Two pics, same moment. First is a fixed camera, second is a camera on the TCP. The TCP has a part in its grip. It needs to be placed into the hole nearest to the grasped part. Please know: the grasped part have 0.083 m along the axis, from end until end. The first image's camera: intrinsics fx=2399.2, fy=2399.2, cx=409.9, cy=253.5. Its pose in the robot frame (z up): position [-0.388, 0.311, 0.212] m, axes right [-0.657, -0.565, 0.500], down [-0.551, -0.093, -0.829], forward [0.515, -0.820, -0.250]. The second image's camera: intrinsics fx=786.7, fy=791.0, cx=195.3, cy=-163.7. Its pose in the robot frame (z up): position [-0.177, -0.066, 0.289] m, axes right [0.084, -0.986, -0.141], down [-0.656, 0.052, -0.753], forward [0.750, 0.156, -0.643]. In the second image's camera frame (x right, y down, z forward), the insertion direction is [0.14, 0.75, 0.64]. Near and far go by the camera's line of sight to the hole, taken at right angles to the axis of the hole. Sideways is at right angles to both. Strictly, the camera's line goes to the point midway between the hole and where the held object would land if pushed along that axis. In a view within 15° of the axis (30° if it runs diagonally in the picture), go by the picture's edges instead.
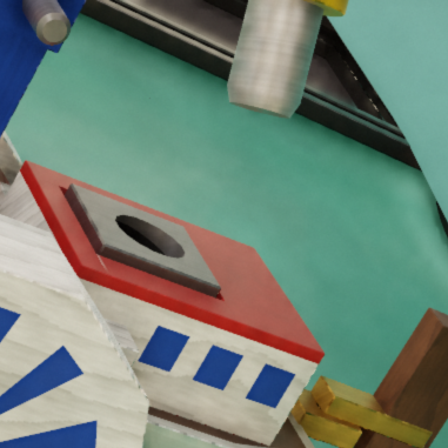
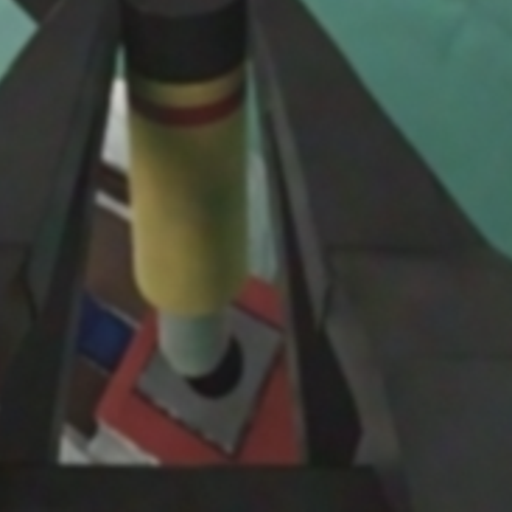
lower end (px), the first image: (259, 110)
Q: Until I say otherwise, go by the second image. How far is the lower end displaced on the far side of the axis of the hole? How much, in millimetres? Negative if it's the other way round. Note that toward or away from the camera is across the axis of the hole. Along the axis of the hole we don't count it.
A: -7
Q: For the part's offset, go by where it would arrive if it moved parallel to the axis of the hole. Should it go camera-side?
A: No.
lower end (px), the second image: (194, 348)
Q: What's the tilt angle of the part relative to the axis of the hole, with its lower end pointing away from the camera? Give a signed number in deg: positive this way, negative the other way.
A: -18
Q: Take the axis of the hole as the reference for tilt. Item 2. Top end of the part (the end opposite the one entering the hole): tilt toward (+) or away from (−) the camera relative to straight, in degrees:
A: -18°
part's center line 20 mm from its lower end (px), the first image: (286, 6)
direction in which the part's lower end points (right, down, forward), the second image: [0.02, 0.95, 0.31]
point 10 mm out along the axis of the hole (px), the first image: (175, 192)
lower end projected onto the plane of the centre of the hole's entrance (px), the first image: (175, 257)
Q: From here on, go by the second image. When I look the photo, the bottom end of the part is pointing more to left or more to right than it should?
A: left
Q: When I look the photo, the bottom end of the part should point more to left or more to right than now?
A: right
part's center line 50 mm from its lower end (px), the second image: (188, 142)
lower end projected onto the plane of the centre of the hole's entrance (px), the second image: (215, 397)
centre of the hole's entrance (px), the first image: (150, 236)
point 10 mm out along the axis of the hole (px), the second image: (207, 347)
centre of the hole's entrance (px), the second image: (213, 361)
